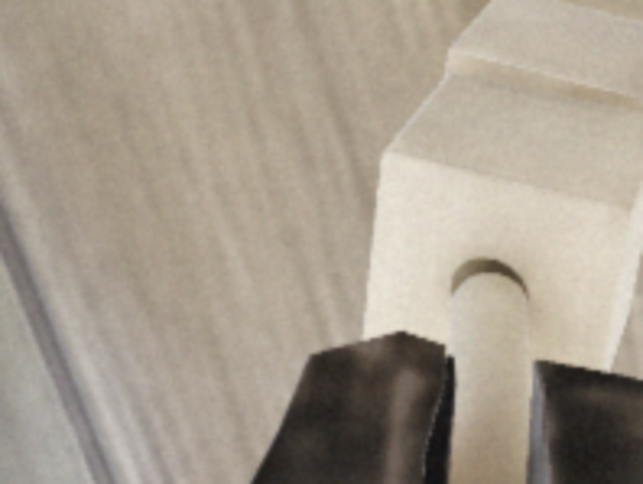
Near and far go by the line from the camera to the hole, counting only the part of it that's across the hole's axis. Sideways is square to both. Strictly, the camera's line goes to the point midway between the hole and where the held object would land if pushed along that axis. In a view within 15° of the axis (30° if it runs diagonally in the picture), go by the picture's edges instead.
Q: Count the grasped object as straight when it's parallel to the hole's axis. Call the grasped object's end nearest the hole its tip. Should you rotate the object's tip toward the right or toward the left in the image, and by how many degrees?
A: Toward the right, 13°
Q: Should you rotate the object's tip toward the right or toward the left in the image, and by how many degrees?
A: Toward the right, 13°
